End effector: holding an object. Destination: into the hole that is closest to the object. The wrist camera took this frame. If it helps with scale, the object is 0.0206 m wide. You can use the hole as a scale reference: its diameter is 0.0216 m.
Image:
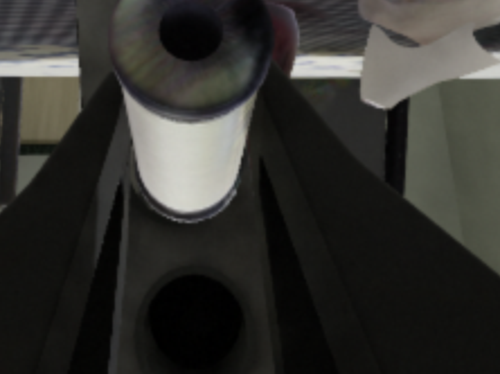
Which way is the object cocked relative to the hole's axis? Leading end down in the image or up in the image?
down
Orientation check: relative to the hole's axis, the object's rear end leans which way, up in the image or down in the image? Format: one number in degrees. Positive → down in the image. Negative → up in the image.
-16
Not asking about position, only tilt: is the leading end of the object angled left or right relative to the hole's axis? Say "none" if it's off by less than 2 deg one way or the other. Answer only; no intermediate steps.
none
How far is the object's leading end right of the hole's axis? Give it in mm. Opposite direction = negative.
3.0
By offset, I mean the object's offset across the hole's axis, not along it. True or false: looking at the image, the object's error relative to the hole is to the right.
True
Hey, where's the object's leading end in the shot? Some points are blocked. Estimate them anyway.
(188, 162)
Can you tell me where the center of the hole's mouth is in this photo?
(176, 163)
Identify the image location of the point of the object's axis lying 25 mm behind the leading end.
(189, 120)
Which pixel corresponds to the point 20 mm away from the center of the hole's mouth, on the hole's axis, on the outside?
(173, 165)
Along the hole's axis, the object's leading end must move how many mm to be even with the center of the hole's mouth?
Hard to tell when looking along the axis: probably 20 to 37 mm. A look from the side would help.
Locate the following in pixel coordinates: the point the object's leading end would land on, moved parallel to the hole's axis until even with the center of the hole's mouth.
(189, 160)
